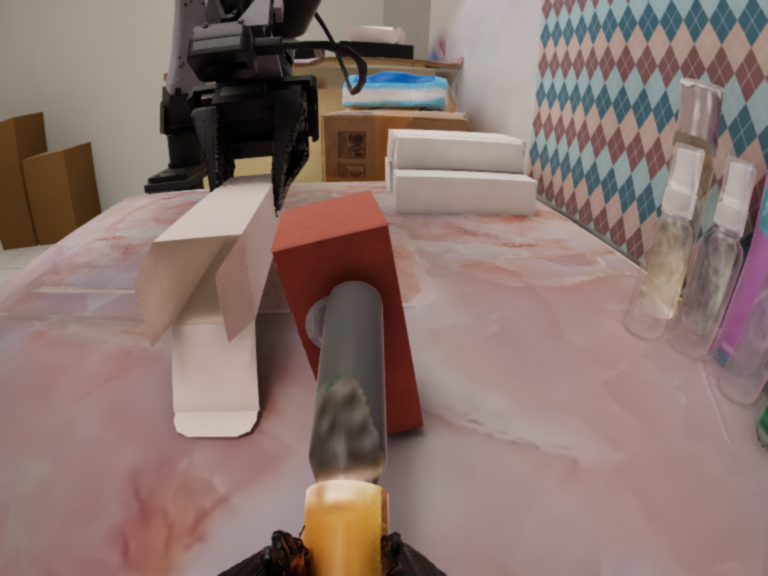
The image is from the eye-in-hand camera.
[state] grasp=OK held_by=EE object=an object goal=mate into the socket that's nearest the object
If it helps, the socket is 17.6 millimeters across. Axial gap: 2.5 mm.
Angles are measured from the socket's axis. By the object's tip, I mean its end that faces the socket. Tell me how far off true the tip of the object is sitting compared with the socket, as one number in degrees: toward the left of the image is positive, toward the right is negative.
-8°
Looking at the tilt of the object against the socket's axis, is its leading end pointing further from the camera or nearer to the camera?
Nearer
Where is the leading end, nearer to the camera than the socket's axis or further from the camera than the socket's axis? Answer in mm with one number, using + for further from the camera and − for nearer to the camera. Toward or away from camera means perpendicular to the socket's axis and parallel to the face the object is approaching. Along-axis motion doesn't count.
-8.9
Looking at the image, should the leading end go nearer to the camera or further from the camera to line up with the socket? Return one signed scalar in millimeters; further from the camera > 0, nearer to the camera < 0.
8.9
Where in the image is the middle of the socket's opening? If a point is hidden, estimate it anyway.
(340, 324)
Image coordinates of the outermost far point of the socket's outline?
(344, 347)
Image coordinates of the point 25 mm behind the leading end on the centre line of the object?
(351, 366)
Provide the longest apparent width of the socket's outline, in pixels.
57
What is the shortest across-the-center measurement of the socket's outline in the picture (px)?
48
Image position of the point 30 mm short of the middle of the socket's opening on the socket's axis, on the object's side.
(347, 388)
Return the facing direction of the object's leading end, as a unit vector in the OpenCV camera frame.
[-0.02, -0.63, 0.78]
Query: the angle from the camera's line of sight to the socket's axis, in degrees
32
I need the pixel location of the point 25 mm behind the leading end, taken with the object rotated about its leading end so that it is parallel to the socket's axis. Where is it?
(364, 351)
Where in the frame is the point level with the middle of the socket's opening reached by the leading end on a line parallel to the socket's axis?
(354, 297)
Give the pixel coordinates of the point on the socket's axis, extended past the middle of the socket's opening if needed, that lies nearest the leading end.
(340, 329)
